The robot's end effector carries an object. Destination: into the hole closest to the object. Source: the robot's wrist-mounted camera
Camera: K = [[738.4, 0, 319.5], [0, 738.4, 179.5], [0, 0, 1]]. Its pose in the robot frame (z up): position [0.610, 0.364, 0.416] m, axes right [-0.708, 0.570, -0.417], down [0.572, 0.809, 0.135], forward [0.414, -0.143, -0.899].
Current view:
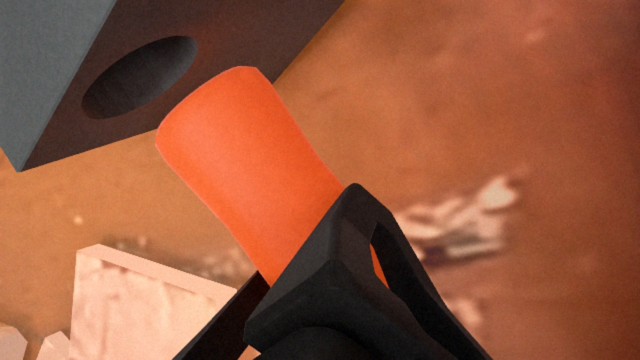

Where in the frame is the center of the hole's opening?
(141, 78)

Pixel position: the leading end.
(201, 100)

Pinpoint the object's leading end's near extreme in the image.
(195, 87)

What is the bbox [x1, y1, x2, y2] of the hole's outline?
[80, 35, 197, 119]

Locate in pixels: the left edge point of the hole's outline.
(84, 115)

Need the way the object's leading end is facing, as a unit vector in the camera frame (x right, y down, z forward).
[-0.62, -0.78, 0.03]

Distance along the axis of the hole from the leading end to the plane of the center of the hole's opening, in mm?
14 mm

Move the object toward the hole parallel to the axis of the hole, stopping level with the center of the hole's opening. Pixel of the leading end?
(172, 58)

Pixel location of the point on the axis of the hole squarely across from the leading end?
(169, 121)

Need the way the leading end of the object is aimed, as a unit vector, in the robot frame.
[0.00, -0.99, 0.13]

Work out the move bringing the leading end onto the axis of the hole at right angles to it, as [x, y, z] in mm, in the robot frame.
[8.4, 0.0, 4.9]

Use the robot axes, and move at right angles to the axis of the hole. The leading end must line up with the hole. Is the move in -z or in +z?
+z

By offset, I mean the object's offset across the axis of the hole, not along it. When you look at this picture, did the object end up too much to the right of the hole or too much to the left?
right

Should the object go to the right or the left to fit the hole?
It should go to the left.

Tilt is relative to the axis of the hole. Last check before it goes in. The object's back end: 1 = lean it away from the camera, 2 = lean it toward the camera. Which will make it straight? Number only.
2

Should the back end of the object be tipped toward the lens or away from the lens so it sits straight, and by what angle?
Toward the lens, 6°

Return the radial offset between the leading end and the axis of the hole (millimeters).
10 mm
